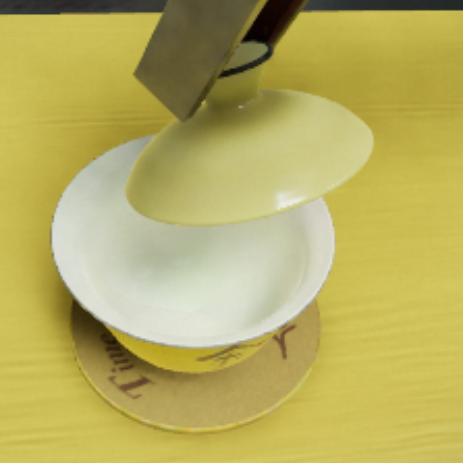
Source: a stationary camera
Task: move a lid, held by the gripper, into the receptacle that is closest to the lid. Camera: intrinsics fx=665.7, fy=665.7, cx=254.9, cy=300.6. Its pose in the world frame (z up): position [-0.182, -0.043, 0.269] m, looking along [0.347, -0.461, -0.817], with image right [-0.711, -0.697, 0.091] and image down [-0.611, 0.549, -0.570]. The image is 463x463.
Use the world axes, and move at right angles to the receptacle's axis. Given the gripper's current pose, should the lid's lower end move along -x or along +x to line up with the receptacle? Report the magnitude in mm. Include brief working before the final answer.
Move right ≈ -14.4 mm, along [-0.73, -0.69, 0.00]
Move farther from the camera ≈ -6.5 mm, along [0.69, -0.73, 0.00]
x: -14.4 × -0.73 + -6.5 × 0.69 = 6.0 mm
=> +x, 6.0 mm
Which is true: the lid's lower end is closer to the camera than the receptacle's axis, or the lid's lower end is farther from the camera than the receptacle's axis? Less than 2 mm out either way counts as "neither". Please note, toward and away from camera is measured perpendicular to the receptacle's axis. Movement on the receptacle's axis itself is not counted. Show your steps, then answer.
Lower end at [247, 162], receptacle at [196, 226]
Gap along the axis ≈ 23.2 mm
Pushed straight in, it lands at [241, 214]
Its miss has a component of 15.2 px farther from the camera
Scale that way ≈ 2.32 px/mm
Offset = 15.2 / 2.32 = 6.6 mm
=> Farther
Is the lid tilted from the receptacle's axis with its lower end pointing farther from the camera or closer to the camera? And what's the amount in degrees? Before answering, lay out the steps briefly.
If it were straight, the lid would be seen about 47° from end-on
It's seen about 67° from end-on
Its upper end leans 67 - 47 = 20° farther from the camera, so its lower end points closer to the camera
=> Closer, 20°
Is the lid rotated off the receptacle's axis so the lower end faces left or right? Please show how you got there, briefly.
Lower end at [247, 162]
20 mm back along its center line: [232, 97]
If it were straight, that would be at [253, 108]
The difference has a component of 21.3 px left
At about 3.6 px/mm, that's 21.3 / 3.6 = 5.9 mm
Its upper end leans asin(5.9 / 20) = 17° that way, so its lower end points right
=> Right
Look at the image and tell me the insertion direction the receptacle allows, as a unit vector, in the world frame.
[0.00, 0.00, -1.00]
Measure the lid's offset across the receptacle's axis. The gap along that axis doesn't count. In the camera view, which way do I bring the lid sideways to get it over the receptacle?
To the left
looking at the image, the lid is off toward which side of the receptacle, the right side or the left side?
the right side
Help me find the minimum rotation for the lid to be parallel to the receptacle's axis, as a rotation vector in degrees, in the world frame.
[-2, -26, 0]
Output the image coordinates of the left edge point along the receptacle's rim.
[58, 216]
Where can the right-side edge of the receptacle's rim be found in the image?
[329, 236]
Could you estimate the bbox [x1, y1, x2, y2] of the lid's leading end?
[127, 111, 373, 227]
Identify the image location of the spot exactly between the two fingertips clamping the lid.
[204, 66]
